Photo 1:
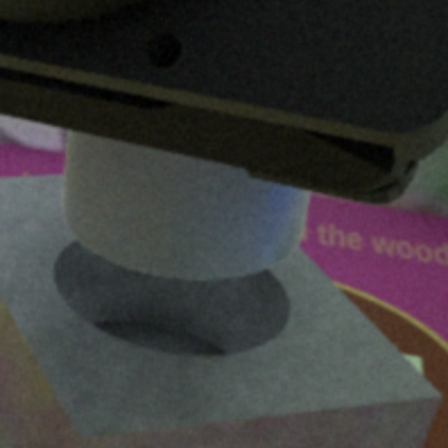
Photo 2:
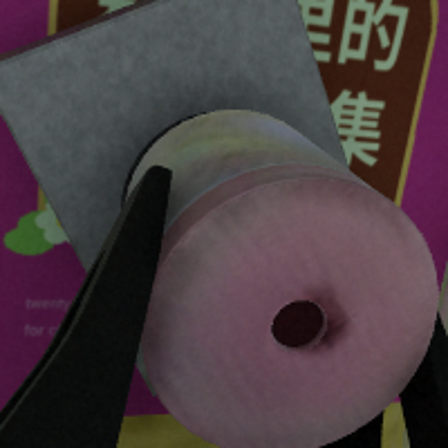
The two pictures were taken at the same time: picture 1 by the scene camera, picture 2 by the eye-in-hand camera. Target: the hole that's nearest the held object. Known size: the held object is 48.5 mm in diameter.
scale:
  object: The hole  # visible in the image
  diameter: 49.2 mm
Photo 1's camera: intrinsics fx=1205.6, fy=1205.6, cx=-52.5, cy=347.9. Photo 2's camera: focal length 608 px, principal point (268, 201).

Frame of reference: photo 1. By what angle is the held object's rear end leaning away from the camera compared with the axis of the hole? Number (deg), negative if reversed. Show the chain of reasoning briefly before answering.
If it were straight, the held object would be seen about 62° from end-on
It's seen about 61° from end-on
Its rear end leans 62 - 61 = 1° nearer to the camera, so its leading end points further from the camera
Answer: -1
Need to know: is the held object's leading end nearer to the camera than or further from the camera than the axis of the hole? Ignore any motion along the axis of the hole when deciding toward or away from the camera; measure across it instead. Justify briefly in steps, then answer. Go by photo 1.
Photo 1: leading end at (179, 219), hole at (171, 286)
Photo 2: leading end at (230, 211), hole at (218, 206)
Let g be the gap along the axis, d the offset away from photo 1's camera, and s the offset to the right in photo 1
s ≈ -1.2 mm
In photo 1 it looks 13.5 mm out along the axis: 0.86 g + 0.51 d = 13.5
In photo 2 it looks 2.6 mm out along the axis: 0.38 g - 0.63 d + 0.67 s = 2.6
Solving: g = 13.9 mm, d = 3.0 mm
Answer: further
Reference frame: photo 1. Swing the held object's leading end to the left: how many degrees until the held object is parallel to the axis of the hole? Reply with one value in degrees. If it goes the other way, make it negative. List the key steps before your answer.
Leading end at (179, 219)
10 mm back along its center line: (186, 175)
If it were straight, that would be at (189, 175)
The difference has a component of 3.7 px to the left
At about 5.09 px/mm, that's 3.7 / 5.09 = 0.7 mm
Its rear end leans asin(0.7 / 10) = 4° that way, so its leading end points to the right
Answer: 4
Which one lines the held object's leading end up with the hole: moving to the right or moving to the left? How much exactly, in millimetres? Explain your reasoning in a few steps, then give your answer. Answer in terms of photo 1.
Leading end at (179, 219), hole at (171, 286)
Gap along the axis ≈ 13.9 mm
Pushed straight in, it lands at (166, 277)
Its miss has a component of 6.0 px to the left
Scale that way ≈ 4.84 px/mm
Offset = 6.0 / 4.84 = 1.2 mm
Answer: right, 1.2 mm
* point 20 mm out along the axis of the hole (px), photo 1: (190, 201)
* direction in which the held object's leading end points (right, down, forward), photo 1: [-0.01, 0.81, 0.58]
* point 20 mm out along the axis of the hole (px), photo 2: (240, 232)
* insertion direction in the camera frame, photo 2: [-0.32, -0.29, 0.90]
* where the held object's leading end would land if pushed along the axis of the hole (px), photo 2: (216, 195)
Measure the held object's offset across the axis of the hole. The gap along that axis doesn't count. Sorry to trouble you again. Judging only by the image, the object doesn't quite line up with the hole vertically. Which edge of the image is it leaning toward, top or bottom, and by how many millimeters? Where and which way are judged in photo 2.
Top, 3.2 mm
